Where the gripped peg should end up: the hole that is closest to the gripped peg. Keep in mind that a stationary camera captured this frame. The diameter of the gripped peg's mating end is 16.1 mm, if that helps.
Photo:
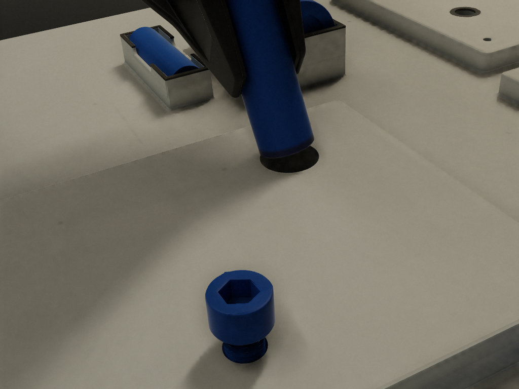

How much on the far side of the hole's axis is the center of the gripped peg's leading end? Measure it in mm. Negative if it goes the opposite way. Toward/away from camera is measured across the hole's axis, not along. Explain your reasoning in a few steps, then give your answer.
Leading end at [287, 147], hole at [289, 156]
Gap along the axis ≈ 3.2 mm
Pushed straight in, it lands at [287, 156]
Its miss has a component of 0.1 px nearer to the camera
Scale that way ≈ 1.8 px/mm
Offset = 0.1 / 1.8 = 0.1 mm
Answer: -0.1

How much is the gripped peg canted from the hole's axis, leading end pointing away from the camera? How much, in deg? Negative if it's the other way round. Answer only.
-11

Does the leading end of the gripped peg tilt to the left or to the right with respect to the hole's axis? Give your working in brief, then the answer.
Leading end at [287, 147]
30 mm back along its center line: [257, 45]
If it were straight, that would be at [282, 47]
The difference has a component of 25.5 px to the left
At about 3.78 px/mm, that's 25.5 / 3.78 = 6.7 mm
Its top leans asin(6.7 / 30) = 13° that way, so its leading end points to the right
Answer: Right
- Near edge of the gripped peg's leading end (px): [286, 157]
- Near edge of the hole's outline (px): [290, 172]
